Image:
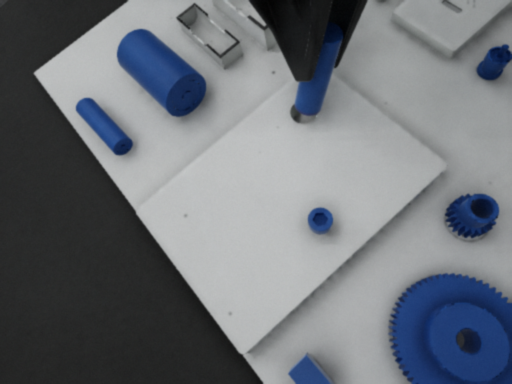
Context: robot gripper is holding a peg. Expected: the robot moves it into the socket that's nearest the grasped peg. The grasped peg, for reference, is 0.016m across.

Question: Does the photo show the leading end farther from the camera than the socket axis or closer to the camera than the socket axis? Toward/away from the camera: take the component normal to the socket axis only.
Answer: Closer
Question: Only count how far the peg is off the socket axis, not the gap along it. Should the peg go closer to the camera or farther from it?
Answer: Farther
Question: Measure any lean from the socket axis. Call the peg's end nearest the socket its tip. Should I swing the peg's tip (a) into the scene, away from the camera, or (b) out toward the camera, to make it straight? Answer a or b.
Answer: a
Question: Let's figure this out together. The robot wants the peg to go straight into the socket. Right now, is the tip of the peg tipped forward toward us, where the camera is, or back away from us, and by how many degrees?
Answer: Forward toward us, 9 degrees.
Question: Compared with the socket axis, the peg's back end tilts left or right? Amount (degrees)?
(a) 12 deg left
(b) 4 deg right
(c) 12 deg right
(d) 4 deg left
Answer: c
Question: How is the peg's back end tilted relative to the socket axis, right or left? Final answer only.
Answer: Right
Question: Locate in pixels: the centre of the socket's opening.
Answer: [303, 111]
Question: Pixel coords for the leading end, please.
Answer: [307, 105]
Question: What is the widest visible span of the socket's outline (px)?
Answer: 28
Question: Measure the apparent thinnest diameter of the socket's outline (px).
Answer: 23
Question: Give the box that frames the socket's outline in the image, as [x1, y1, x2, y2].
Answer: [290, 99, 317, 123]
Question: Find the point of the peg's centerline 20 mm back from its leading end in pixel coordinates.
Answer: [314, 80]
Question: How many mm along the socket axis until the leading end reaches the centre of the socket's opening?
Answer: 11.9 mm
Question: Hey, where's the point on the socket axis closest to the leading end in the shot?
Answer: [303, 100]
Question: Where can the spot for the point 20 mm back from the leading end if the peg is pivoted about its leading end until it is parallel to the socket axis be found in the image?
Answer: [307, 84]
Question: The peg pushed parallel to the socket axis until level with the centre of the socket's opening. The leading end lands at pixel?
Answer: [308, 116]
